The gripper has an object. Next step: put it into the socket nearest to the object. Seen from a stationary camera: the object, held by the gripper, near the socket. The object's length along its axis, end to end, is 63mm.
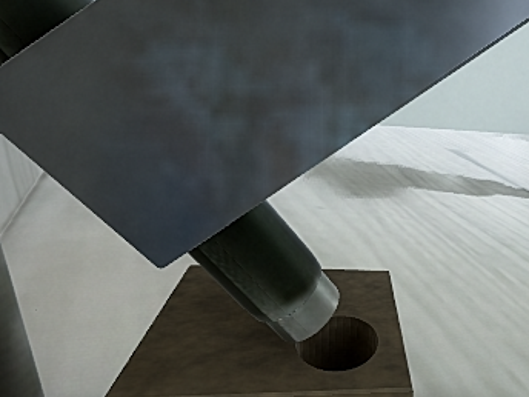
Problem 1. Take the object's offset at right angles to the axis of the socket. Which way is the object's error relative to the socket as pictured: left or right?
Left
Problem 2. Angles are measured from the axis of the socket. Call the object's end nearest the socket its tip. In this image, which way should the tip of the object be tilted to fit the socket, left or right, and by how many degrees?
Left, 36 degrees
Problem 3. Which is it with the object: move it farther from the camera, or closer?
Move it closer to the camera, 2.5 mm.
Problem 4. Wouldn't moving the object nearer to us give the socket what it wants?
Yes
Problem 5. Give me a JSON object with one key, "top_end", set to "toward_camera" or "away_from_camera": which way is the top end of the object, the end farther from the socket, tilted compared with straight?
{"top_end": "toward_camera"}
